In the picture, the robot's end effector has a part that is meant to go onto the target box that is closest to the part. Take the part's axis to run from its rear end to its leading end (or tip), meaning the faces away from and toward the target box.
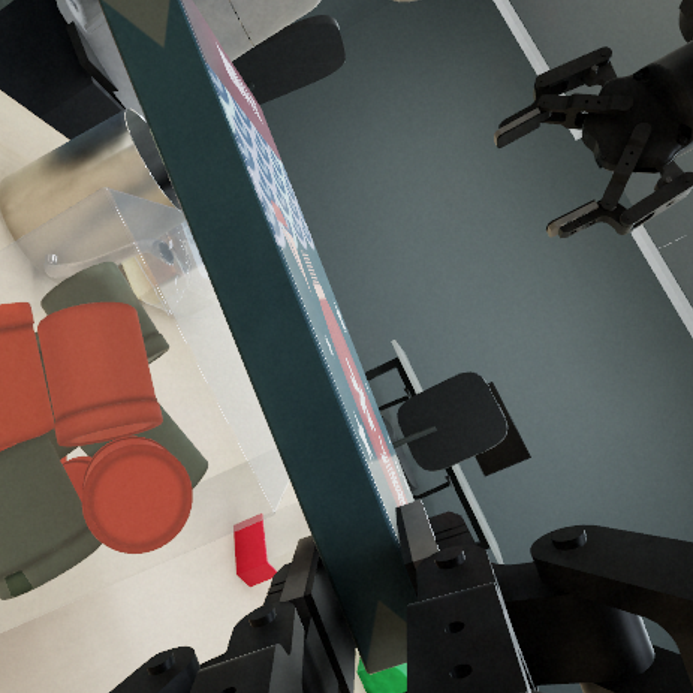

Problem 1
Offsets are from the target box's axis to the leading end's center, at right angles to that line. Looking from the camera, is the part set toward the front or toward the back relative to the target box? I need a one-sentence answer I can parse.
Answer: It is set toward the front.
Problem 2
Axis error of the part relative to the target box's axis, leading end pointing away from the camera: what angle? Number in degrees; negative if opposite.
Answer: -1.3
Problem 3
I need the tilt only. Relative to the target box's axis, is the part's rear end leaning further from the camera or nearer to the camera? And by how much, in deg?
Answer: further, 1.3 degrees
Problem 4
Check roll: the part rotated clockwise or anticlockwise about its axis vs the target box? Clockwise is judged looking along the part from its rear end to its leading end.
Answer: clockwise
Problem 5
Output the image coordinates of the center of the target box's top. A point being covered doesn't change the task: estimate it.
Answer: [234, 335]
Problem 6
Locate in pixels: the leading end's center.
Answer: [274, 332]
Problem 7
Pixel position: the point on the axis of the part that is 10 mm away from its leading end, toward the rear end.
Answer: [307, 319]
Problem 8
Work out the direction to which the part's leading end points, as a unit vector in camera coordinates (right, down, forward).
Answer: [-0.91, 0.35, 0.20]
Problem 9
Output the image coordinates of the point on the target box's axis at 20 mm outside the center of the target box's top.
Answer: [295, 303]
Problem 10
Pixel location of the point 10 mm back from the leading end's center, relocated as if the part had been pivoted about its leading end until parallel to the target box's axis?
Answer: [306, 316]
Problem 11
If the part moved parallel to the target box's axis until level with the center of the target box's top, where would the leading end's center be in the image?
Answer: [238, 350]
